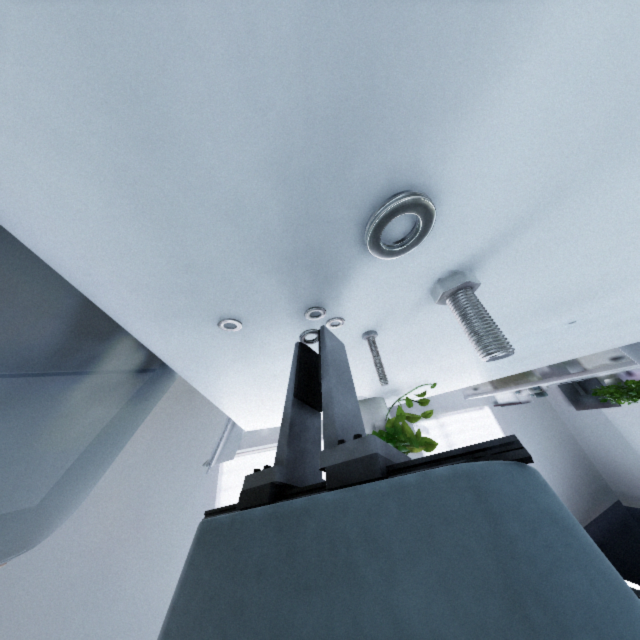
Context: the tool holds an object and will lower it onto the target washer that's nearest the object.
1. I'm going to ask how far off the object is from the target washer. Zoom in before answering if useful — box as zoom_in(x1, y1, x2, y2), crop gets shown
zoom_in(260, 280, 360, 380)
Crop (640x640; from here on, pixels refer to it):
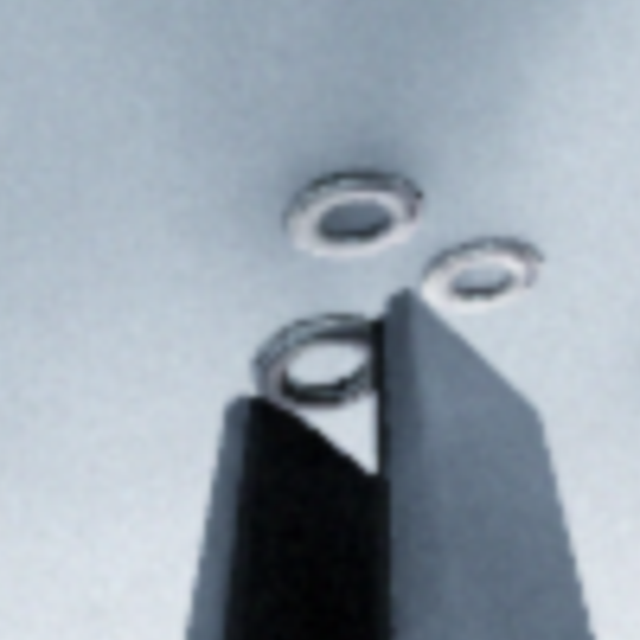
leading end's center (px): (324, 359)
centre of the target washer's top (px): (355, 221)
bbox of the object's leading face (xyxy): [251, 312, 396, 402]
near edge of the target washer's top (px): (351, 181)
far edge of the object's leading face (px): (332, 400)
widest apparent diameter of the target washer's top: 141 px
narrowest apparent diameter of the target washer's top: 76 px
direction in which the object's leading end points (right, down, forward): [-0.18, -0.74, 0.65]
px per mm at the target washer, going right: 7.2
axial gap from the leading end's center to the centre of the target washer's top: 18.5 mm
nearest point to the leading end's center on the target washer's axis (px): (373, 339)
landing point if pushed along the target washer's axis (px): (309, 242)

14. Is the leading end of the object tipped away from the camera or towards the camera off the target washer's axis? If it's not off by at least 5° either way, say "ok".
away

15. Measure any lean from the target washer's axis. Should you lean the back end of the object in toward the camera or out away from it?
away

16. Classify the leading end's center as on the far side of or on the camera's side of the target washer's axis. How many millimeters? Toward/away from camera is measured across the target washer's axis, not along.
3.8 mm to the far side

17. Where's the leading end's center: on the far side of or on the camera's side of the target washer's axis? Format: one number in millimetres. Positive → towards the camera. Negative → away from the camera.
-3.8

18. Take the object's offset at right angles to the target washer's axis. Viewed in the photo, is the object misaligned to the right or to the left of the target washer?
Left

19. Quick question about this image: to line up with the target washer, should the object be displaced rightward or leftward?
It should be displaced rightward.
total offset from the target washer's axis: 7.8 mm
